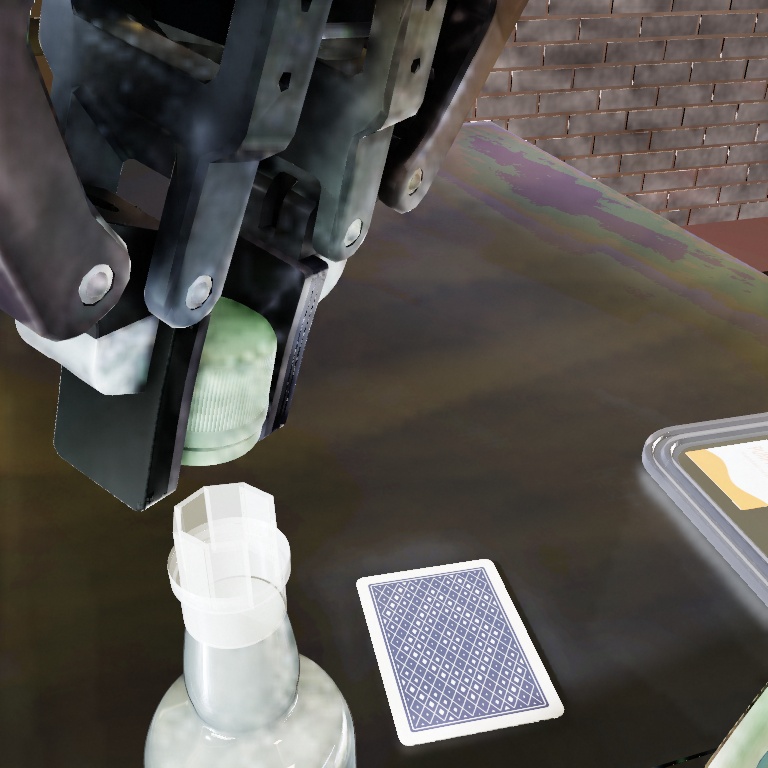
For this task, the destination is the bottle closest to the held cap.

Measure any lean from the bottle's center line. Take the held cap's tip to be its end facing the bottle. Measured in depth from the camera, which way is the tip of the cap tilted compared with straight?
Away from the camera
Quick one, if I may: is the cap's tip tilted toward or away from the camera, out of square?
Away
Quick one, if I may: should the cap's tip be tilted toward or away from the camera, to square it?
Toward
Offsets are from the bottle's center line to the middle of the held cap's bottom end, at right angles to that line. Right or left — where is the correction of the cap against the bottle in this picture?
Right
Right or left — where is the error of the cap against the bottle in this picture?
Left
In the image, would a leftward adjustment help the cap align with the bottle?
No
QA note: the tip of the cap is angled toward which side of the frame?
Left
